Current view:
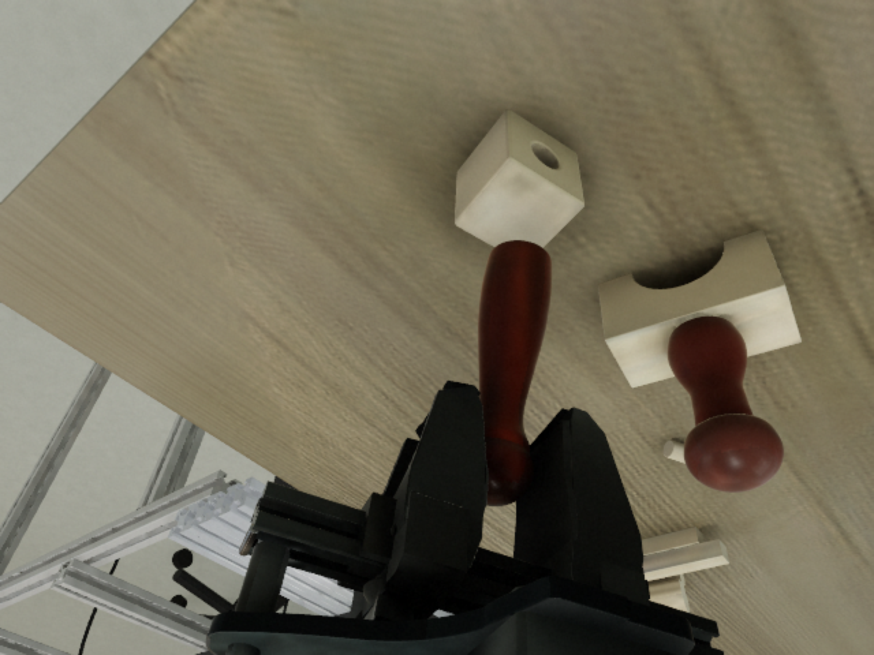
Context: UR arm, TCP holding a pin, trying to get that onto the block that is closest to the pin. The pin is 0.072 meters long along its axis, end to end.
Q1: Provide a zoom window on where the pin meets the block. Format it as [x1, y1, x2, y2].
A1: [260, 70, 690, 500]
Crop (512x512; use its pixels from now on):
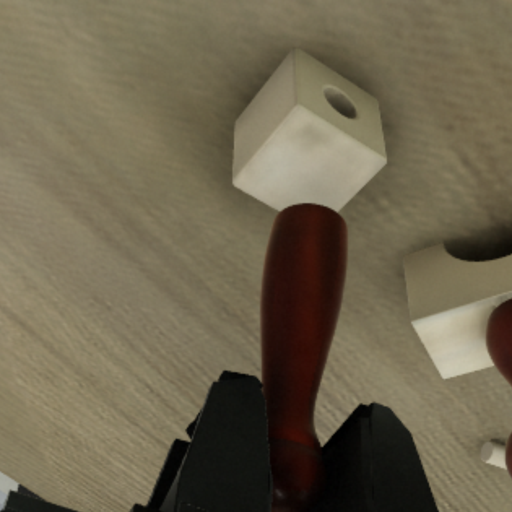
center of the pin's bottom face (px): (310, 226)
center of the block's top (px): (308, 175)
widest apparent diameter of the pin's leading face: 76 px
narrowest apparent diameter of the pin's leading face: 48 px
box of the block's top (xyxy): [230, 105, 389, 235]
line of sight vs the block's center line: 36.2°
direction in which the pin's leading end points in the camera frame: [0.16, -0.82, 0.54]
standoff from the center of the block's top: 20.4 mm
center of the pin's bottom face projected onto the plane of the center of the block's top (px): (309, 175)
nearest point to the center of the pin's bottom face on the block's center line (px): (308, 226)
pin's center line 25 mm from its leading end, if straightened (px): (310, 300)
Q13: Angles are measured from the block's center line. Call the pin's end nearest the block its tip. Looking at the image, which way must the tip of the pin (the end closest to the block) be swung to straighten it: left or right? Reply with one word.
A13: left
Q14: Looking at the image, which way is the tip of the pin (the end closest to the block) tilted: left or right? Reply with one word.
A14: right
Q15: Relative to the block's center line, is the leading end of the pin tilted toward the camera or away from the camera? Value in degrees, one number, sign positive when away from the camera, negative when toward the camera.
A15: -10.6
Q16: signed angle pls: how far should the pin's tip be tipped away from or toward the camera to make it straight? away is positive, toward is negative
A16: +10.6°
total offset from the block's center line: 0.4 mm
